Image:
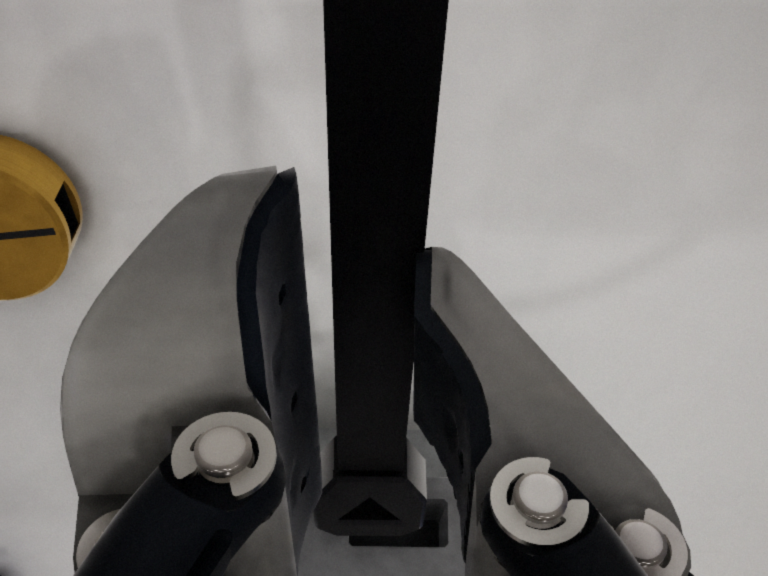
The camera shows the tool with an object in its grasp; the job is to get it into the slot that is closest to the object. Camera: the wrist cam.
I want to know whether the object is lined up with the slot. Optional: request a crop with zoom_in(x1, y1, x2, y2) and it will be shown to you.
zoom_in(170, 216, 530, 576)
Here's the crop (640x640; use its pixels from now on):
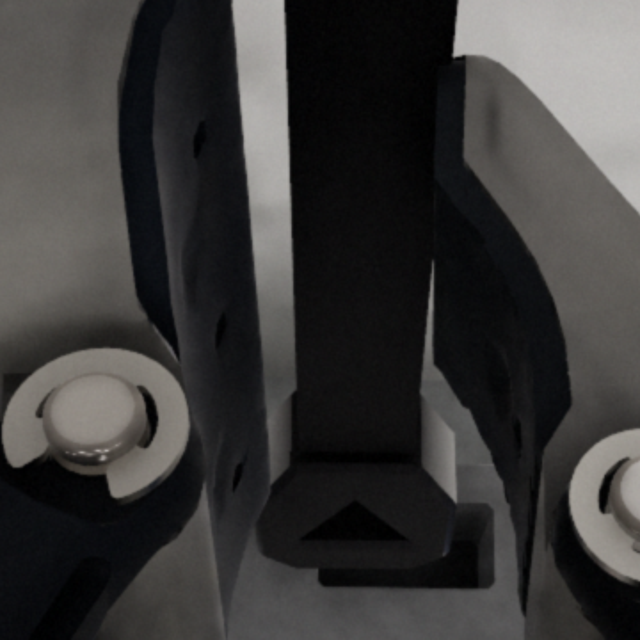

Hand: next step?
Swing the object's tail end 11° down in the image, pivoting on its leading end. Shift the object 7.3 mm right and 2.9 mm up in the image. Then slide it straight in.

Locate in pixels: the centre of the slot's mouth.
[406, 544]

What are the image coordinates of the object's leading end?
[353, 530]

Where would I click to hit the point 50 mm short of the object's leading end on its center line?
[360, 313]

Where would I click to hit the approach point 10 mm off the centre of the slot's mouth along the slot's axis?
[409, 528]

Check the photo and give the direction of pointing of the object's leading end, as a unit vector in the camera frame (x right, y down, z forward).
[-0.03, 0.60, 0.80]

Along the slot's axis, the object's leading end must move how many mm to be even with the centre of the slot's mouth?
Hard to tell when looking along the axis: probably 12 to 35 mm. A look from the side would settle it.

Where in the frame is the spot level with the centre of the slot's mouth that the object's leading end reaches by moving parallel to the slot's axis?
[350, 566]

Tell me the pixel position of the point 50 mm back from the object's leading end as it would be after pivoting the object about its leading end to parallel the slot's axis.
[363, 413]

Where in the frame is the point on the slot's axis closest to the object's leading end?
[415, 505]
